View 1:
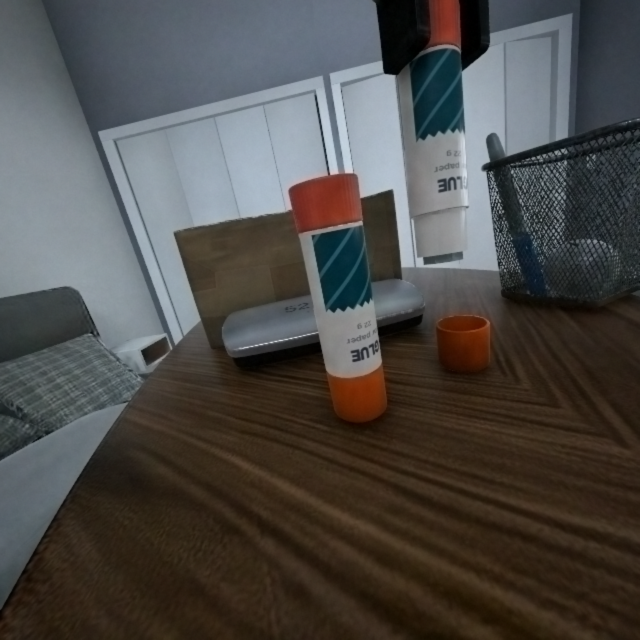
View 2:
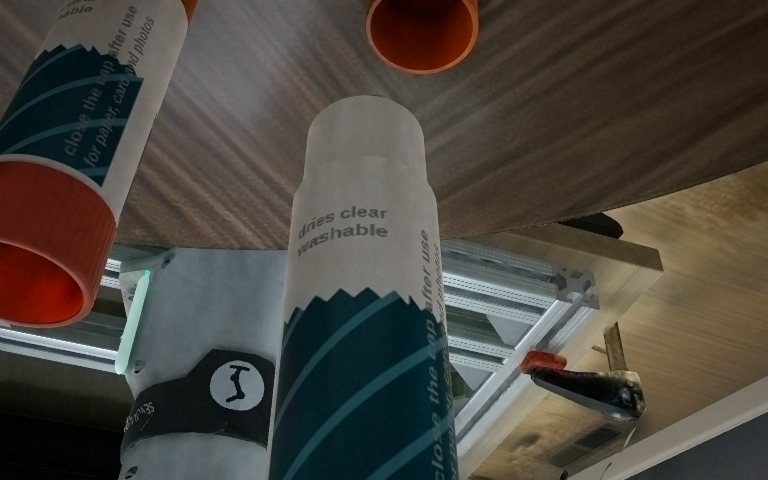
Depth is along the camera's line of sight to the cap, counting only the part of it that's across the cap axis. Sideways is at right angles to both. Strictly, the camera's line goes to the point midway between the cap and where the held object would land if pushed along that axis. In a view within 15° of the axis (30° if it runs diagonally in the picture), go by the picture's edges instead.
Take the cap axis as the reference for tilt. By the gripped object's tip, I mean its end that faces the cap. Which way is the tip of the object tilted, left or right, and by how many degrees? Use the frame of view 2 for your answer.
Left, 3 degrees
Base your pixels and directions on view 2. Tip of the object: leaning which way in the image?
Left
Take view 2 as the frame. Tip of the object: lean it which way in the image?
Right
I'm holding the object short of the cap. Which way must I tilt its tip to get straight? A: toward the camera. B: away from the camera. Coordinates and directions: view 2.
A
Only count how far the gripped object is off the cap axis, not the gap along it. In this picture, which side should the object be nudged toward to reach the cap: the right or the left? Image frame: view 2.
It should be nudged toward the right.
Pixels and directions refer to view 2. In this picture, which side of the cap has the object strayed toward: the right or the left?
It has strayed toward the left.
